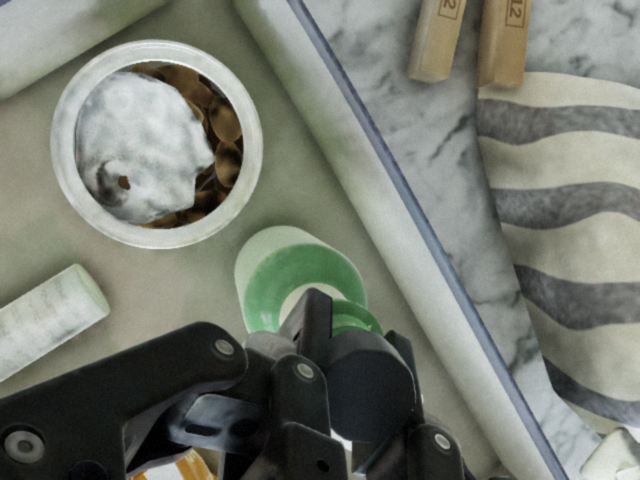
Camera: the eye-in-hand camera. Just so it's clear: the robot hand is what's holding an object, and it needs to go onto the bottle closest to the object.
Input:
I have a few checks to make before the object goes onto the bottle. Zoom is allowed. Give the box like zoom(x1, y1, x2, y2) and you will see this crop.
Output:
zoom(260, 250, 460, 450)
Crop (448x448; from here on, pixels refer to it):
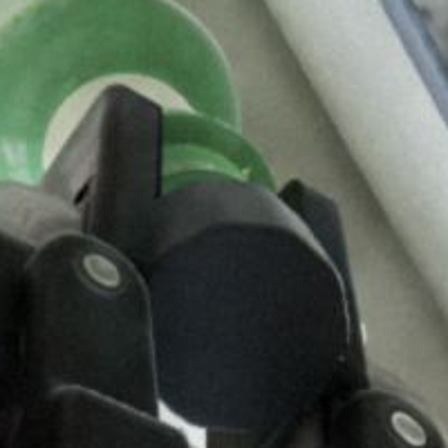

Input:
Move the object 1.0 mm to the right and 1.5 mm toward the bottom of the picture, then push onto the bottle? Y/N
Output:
No. Swing the object's back end 3° to the right and 5° toward the top of the picture, pivoting on its leading end. Then make that move, and guide it straight on.
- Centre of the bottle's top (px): (197, 253)
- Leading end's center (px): (214, 276)
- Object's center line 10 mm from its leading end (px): (230, 312)
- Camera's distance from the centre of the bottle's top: 18.6 cm
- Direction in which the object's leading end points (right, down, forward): [-0.11, -0.18, 0.98]
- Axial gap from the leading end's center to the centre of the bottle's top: 14.6 mm
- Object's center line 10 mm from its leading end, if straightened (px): (235, 303)
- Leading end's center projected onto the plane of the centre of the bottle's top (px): (189, 241)
